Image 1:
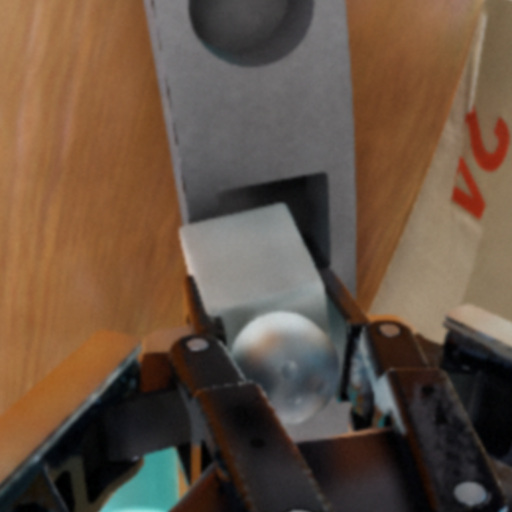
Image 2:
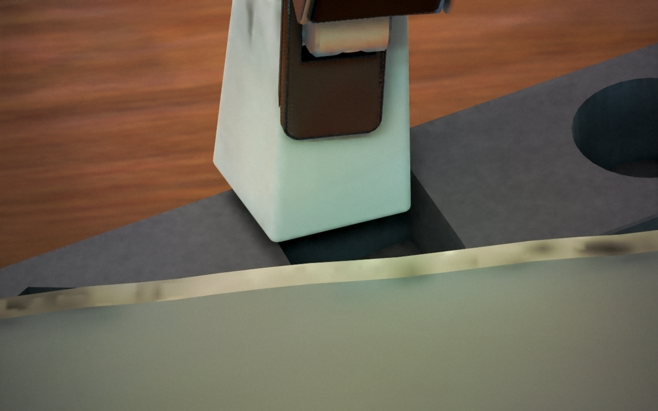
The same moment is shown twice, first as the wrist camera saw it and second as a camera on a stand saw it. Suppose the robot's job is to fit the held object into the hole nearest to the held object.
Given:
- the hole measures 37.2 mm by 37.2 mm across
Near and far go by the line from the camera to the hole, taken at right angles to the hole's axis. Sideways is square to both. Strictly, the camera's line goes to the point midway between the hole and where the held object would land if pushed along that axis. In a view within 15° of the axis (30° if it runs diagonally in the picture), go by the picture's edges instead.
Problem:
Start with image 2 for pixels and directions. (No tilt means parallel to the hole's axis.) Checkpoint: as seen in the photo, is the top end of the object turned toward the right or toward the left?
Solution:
right

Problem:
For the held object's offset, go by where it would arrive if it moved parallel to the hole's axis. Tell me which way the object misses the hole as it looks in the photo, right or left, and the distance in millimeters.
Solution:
Left, 10.1 millimeters

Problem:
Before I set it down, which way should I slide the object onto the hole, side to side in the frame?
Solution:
Right

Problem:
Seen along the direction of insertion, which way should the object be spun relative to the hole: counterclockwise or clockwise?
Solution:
It should be spun clockwise.

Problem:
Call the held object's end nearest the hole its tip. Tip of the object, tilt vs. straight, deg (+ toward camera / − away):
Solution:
5°

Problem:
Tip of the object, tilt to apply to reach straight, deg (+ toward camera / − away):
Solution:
-5°

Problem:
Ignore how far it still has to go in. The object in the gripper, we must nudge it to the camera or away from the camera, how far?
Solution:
To the camera, 11.2 mm.
